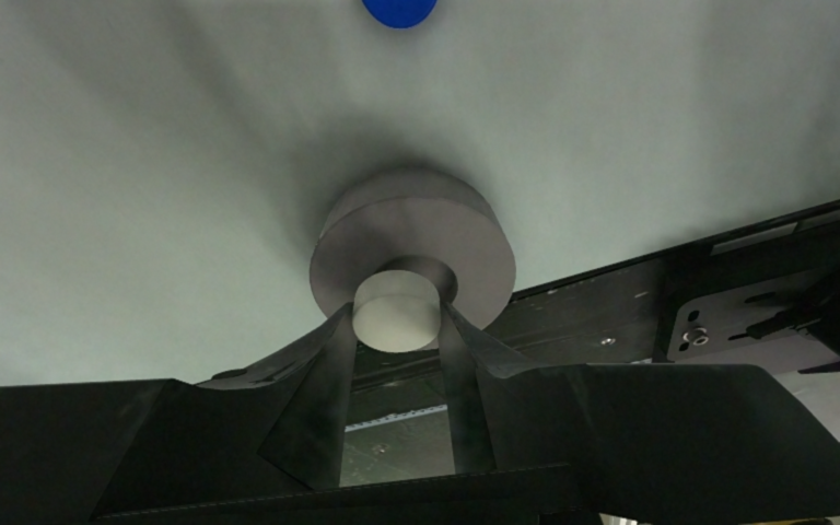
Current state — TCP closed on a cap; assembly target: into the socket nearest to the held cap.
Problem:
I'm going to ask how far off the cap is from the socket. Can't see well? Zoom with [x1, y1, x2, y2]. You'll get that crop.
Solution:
[310, 180, 510, 380]
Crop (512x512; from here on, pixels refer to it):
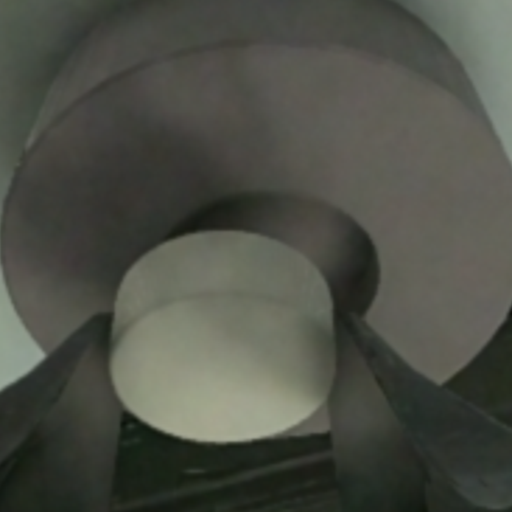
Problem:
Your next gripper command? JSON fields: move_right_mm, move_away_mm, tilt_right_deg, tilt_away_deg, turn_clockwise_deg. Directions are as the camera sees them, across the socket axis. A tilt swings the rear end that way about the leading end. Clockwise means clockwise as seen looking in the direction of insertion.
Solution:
{"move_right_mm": 8.6, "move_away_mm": -1.8, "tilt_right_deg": 0, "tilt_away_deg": 0, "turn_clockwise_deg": 0}
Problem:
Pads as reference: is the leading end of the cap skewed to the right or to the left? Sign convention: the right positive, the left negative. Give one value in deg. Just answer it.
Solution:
0
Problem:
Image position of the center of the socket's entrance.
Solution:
(267, 281)
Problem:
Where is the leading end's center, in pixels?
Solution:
(224, 313)
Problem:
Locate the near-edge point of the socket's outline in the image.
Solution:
(269, 189)
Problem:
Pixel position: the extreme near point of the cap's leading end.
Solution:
(223, 229)
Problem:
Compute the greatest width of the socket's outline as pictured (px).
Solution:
227 px
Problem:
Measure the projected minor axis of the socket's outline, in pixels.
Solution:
167 px
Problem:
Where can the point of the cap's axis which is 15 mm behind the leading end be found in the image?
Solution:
(223, 372)
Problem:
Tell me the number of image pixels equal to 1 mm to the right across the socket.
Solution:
4.8
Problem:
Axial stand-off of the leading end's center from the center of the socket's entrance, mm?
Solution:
7 mm
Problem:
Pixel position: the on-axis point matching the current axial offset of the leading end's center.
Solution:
(267, 306)
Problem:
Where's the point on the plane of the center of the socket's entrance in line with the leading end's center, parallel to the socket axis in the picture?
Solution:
(225, 288)
